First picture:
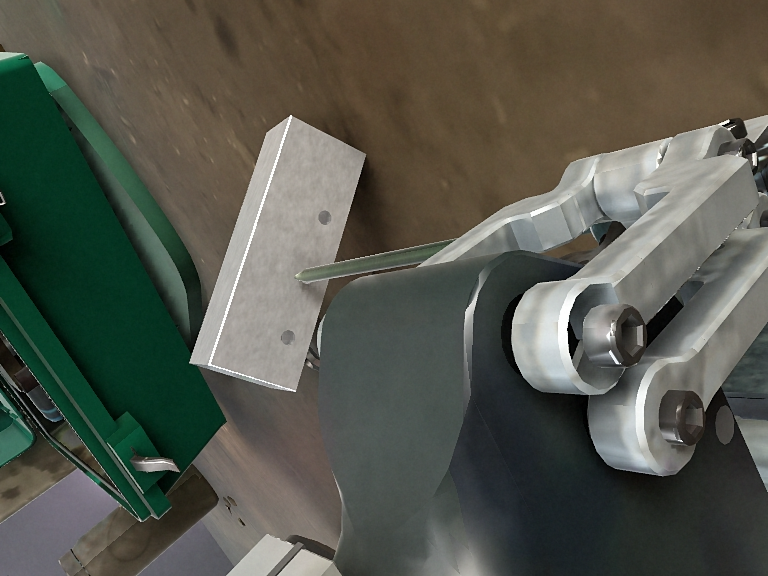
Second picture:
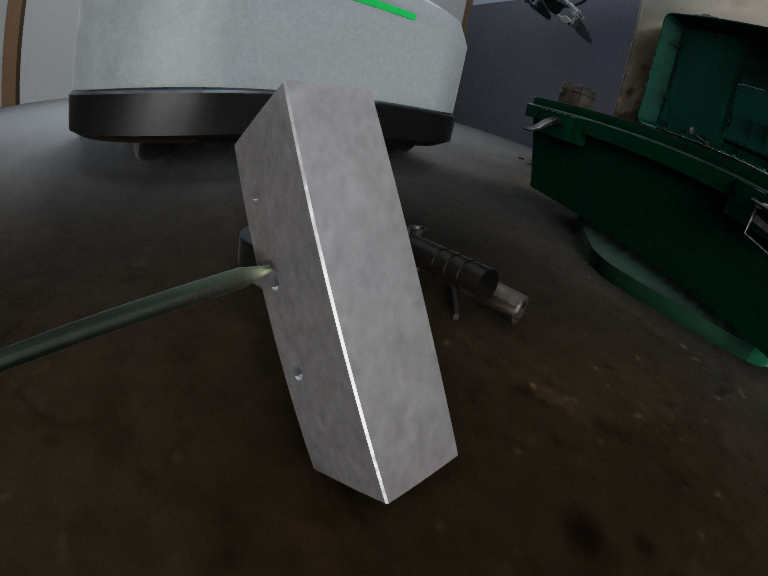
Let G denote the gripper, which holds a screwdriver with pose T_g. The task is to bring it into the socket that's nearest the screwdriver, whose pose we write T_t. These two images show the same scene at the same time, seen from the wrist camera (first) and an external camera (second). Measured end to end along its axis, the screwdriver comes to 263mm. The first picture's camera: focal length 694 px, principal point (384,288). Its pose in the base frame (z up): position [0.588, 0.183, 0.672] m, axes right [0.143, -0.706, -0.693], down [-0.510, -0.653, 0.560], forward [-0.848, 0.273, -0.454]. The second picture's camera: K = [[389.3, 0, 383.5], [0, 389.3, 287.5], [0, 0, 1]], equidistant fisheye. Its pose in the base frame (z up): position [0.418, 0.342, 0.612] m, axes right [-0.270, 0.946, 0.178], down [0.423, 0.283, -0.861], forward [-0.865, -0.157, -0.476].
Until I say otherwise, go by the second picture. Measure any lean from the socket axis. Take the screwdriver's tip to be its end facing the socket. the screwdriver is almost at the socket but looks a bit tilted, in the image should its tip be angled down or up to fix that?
its tip should be angled down.
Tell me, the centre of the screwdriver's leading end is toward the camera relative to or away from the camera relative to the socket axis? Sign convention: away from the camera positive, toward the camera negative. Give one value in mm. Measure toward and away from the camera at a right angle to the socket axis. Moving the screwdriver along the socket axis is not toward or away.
-5
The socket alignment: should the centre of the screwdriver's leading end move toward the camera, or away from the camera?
Away
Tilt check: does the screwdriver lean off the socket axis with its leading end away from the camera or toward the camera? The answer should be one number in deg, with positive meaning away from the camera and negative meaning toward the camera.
-8
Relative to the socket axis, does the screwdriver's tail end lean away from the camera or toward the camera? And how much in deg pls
Away, 8°
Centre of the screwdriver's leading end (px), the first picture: (296,277)
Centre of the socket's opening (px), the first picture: (307,276)
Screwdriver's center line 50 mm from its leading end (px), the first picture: (369,264)
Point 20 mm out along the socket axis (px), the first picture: (327,272)
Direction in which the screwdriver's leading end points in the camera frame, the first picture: [-0.65, 0.09, 0.76]
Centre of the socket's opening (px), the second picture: (273,279)
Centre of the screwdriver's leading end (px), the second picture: (270,268)
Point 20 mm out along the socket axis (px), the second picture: (210,293)
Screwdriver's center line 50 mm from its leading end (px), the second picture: (99,324)
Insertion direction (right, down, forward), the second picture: [0.75, -0.20, 0.64]
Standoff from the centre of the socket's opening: 3 mm
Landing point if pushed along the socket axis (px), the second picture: (279,267)
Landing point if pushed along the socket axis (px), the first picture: (293,278)
